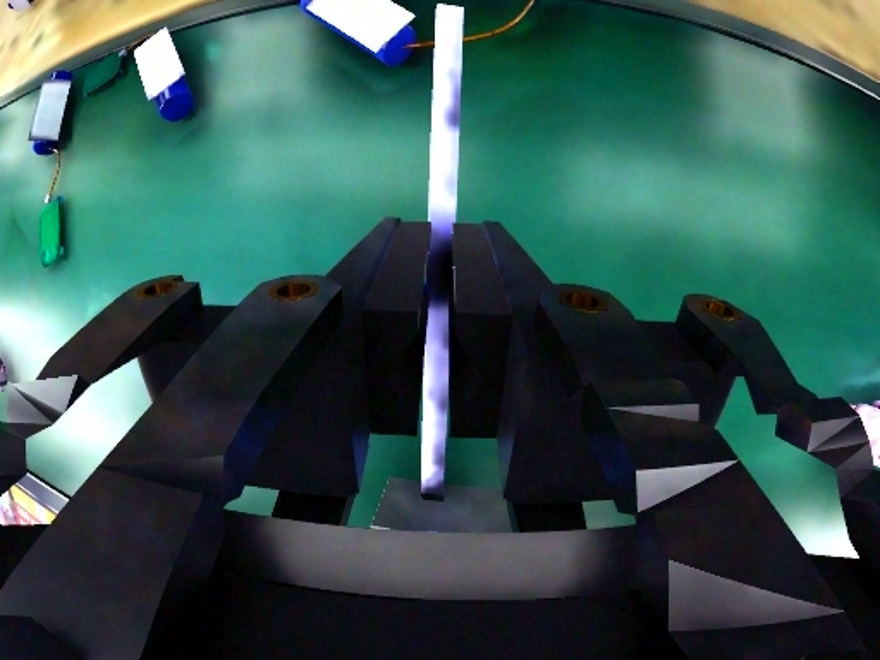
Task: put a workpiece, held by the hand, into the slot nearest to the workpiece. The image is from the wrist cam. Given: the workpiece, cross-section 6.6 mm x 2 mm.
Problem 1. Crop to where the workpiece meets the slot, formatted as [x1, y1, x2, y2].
[330, 370, 510, 550]
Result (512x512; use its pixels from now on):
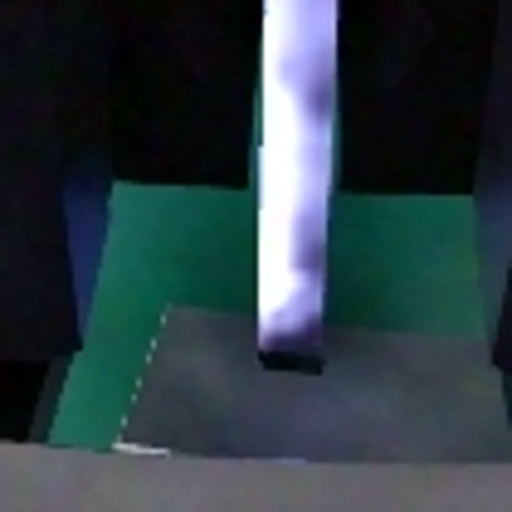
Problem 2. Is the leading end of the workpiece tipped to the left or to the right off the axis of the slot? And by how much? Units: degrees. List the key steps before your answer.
Leading end at (289, 344)
30 mm back along its center line: (298, 109)
If it were straight, that would be at (296, 121)
The difference has a component of 1.8 px to the right
At about 10.1 px/mm, that's 1.8 / 10.1 = 0.2 mm
Its rear end leans asin(0.2 / 30) = 0° that way
=> 0°
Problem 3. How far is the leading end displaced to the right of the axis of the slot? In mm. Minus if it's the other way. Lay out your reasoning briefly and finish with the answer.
Leading end at (289, 344), slot at (290, 363)
Gap along the axis ≈ 2.7 mm
Pushed straight in, it lands at (289, 361)
Its miss has a component of 1.6 px to the left
Scale that way ≈ 8.9 px/mm
Offset = 1.6 / 8.9 = 0.2 mm
=> -0.2
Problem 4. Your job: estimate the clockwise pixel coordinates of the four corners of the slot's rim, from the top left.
(260, 350), (325, 358), (321, 375), (256, 367)
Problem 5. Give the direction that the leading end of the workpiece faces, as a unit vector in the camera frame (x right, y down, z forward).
[-0.04, 0.95, 0.30]
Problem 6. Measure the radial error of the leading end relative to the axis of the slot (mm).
0.3
